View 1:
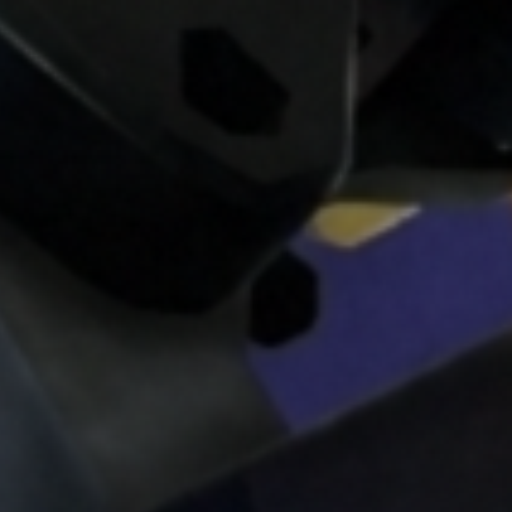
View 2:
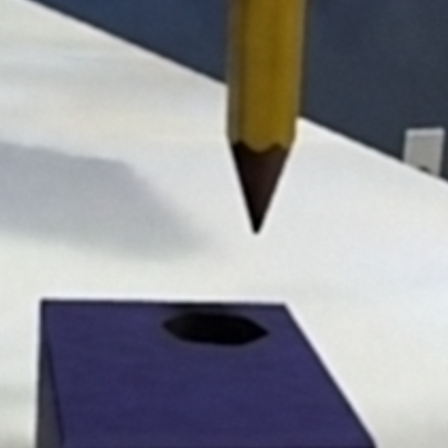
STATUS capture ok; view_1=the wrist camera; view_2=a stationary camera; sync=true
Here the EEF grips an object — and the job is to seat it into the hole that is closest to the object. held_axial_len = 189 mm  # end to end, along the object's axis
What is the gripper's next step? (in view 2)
Shift the object 4.0 mm left. Then guide it straight in.
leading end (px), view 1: (307, 234)
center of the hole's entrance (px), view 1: (269, 294)
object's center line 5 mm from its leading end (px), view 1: (323, 224)
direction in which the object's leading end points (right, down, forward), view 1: [-0.50, 0.29, 0.82]
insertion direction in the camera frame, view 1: [-0.47, 0.32, 0.82]
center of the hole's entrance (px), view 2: (215, 328)
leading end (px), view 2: (256, 234)
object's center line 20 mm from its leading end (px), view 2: (264, 64)
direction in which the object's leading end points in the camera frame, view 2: [-0.08, 0.94, 0.34]
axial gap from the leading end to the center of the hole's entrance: 12.1 mm
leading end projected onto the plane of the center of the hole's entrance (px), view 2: (248, 331)
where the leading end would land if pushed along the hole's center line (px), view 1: (271, 261)
